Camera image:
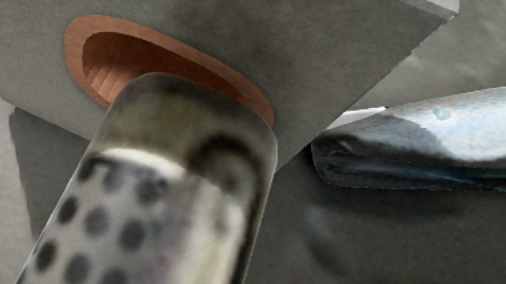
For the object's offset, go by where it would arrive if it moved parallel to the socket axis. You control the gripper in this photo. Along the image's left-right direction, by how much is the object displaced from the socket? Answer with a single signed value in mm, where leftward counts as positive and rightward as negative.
-9 mm

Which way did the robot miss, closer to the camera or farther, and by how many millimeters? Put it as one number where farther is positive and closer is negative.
-3 mm

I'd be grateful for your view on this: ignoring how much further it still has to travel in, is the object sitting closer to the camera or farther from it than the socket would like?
closer

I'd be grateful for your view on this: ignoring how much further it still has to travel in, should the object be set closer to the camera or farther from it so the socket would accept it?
farther
